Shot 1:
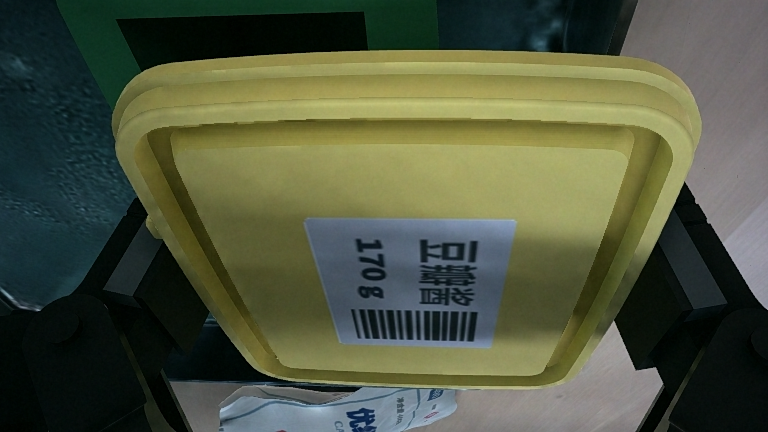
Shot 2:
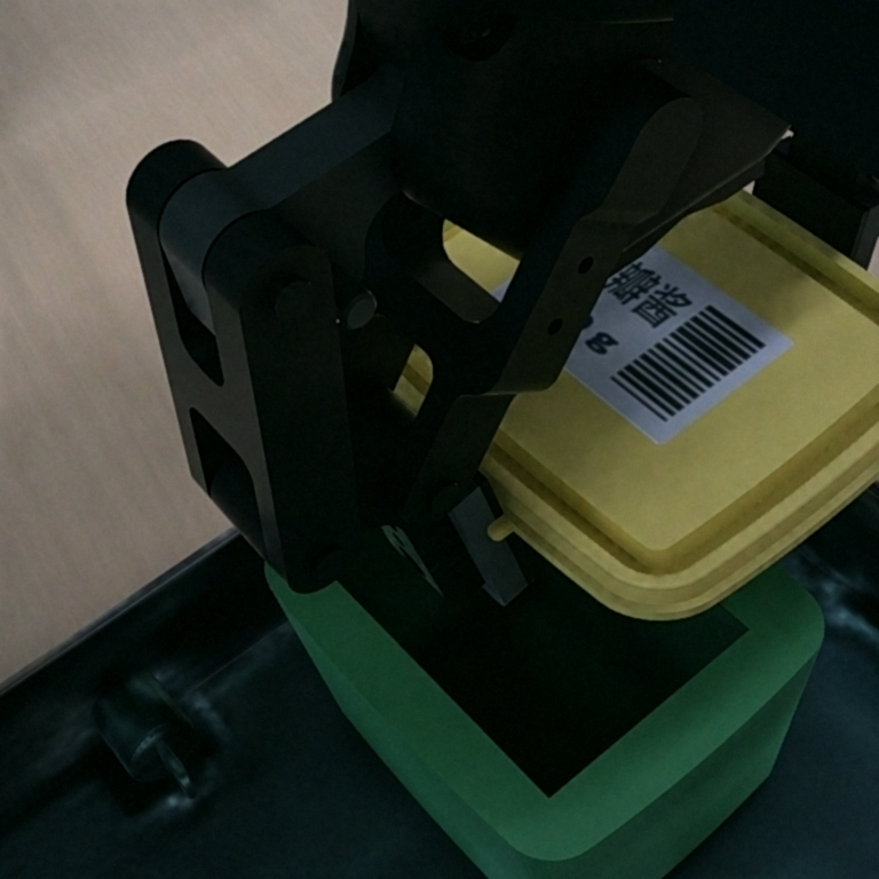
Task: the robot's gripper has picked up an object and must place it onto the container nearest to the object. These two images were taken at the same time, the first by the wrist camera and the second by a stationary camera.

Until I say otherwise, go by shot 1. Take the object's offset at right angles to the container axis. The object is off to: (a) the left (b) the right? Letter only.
b
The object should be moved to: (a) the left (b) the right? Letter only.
a
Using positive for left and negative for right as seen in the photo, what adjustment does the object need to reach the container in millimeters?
+24.7 mm
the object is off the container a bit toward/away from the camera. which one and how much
toward, 11.2 mm
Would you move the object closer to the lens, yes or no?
No
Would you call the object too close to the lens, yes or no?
Yes
